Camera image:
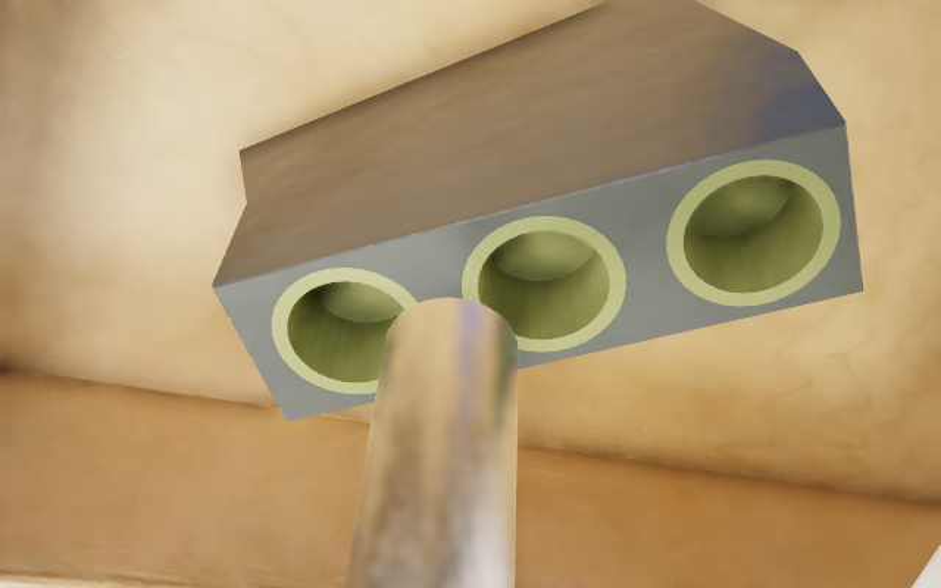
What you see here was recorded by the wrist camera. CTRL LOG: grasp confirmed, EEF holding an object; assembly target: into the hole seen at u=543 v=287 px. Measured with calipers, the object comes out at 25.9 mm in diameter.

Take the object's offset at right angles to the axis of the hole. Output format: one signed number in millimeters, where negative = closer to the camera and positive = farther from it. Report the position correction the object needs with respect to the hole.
7.9

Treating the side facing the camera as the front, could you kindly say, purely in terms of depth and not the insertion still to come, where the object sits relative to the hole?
In front of it

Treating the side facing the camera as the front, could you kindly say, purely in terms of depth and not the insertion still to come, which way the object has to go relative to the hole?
Toward the back

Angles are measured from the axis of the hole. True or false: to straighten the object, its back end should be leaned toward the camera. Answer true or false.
true

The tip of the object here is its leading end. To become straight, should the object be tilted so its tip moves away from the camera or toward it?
It should be tilted so its tip moves away from the camera.

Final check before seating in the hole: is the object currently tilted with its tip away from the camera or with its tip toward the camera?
It is tilted with its tip 6° toward the camera.

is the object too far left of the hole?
yes
